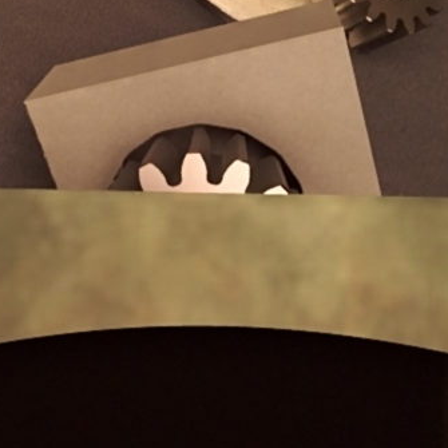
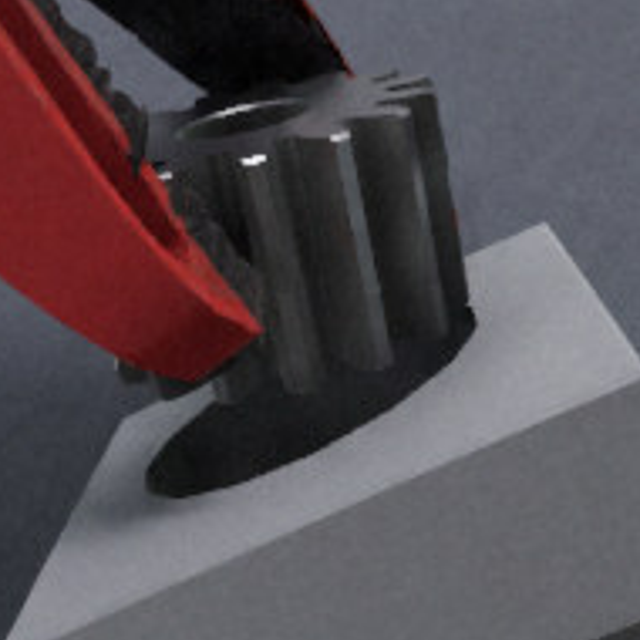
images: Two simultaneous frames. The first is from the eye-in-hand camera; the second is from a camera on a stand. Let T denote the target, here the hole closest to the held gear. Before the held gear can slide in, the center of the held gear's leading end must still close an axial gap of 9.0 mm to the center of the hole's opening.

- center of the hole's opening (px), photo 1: (205, 214)
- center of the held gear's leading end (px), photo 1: (204, 227)
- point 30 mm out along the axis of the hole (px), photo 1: (192, 307)
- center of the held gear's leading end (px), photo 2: (291, 322)
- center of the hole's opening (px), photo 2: (306, 392)
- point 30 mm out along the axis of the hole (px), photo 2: (190, 173)
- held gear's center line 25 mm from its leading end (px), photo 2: (245, 119)
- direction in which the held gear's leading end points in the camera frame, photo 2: [0.17, 0.81, 0.56]
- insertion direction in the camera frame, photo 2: [0.42, 0.80, 0.43]
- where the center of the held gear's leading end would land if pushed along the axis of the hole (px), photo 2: (325, 386)
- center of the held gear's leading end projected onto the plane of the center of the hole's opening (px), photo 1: (207, 204)
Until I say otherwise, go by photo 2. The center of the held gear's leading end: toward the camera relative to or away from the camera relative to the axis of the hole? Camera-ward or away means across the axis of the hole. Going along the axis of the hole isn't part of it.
toward
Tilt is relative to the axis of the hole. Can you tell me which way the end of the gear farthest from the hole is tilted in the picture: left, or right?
Right
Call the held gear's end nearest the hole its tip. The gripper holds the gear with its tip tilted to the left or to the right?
The tip is tilted to the left.
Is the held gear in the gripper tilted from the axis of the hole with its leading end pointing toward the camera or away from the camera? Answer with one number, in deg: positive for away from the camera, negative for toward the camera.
10
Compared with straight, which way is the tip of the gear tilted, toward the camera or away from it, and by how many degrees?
Away from the camera, 10°
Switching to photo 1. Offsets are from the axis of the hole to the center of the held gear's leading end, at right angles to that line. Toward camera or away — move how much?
2.8 mm away from the camera.
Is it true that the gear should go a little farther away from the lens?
Yes
